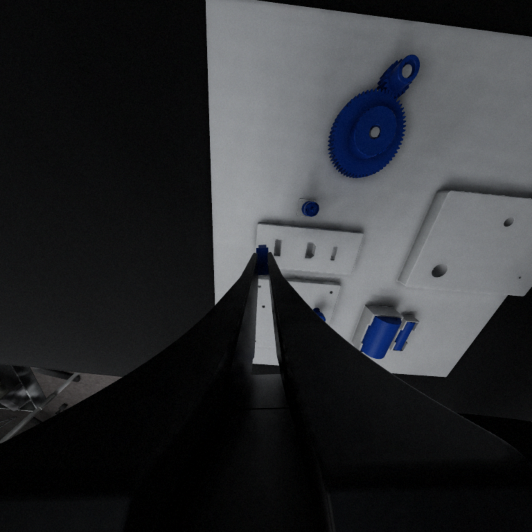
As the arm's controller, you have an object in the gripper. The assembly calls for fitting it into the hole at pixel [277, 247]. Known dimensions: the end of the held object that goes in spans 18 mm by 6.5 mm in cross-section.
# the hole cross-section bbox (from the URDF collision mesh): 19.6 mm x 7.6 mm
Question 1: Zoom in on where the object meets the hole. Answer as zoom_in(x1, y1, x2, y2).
zoom_in(230, 190, 330, 290)
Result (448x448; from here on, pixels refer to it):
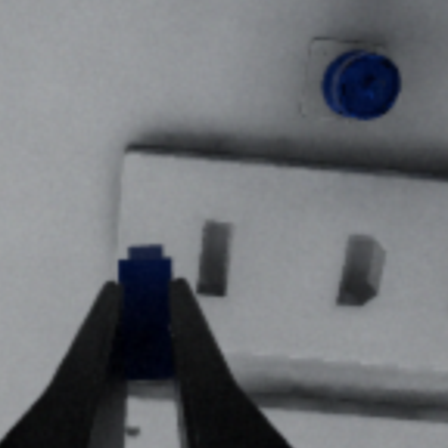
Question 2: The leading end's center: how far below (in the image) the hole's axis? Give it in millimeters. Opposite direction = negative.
-6
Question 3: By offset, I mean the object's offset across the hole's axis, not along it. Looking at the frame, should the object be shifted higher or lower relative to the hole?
Lower
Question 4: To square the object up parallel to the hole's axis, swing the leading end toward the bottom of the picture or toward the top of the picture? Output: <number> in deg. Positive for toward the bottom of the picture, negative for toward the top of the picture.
7
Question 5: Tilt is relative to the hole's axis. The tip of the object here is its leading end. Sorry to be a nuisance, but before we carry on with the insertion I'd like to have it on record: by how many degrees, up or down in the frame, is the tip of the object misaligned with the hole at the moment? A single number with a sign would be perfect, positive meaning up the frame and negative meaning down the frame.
+7°
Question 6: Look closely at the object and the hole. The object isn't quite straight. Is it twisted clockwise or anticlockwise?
anticlockwise
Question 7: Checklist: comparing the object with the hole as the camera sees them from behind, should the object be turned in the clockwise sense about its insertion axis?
Yes
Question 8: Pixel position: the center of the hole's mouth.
[215, 259]
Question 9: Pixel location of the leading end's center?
[148, 288]
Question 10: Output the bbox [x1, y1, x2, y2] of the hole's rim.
[196, 219, 235, 297]
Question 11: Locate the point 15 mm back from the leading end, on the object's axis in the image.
[148, 324]
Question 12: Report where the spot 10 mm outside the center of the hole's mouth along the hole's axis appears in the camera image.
[218, 270]
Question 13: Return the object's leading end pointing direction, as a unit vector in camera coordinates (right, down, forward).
[-0.01, -0.48, 0.87]
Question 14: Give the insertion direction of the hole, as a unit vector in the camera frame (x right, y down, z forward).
[0.01, -0.38, 0.93]
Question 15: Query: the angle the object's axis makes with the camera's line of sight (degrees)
25°
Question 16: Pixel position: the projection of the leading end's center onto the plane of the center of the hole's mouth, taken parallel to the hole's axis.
[152, 235]
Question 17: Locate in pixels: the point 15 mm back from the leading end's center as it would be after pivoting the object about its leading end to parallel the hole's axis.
[146, 314]
